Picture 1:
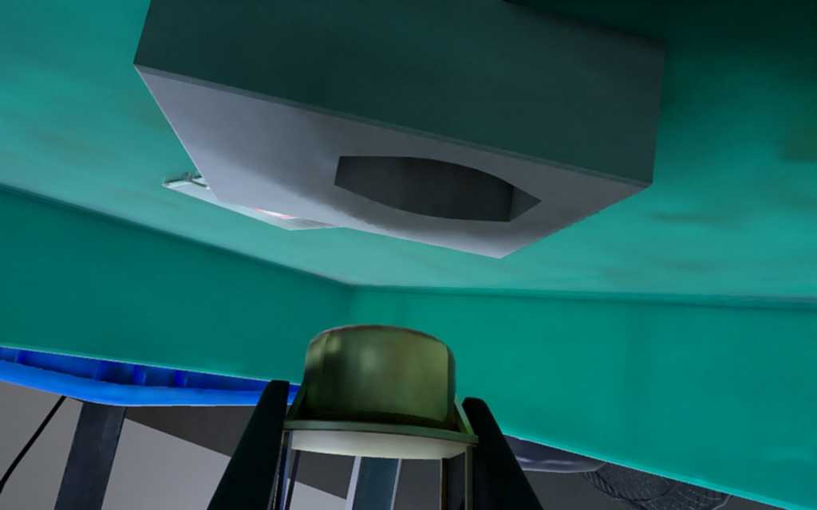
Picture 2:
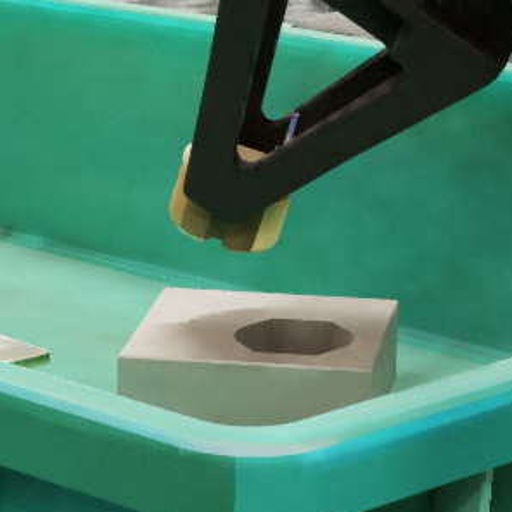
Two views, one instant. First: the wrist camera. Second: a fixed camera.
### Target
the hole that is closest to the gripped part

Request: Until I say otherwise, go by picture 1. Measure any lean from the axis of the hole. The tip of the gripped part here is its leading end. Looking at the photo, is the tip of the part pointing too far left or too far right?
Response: It's pointing too far left.

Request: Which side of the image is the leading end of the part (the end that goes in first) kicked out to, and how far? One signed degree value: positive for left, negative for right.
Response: 6°

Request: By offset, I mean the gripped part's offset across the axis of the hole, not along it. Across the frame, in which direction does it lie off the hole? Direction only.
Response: left

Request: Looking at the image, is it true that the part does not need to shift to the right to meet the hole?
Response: No

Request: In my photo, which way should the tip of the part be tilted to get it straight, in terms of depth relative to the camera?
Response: Toward the camera

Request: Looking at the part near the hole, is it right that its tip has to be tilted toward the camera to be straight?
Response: Yes

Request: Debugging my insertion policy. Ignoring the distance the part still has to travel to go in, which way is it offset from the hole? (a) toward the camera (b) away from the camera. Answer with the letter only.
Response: b
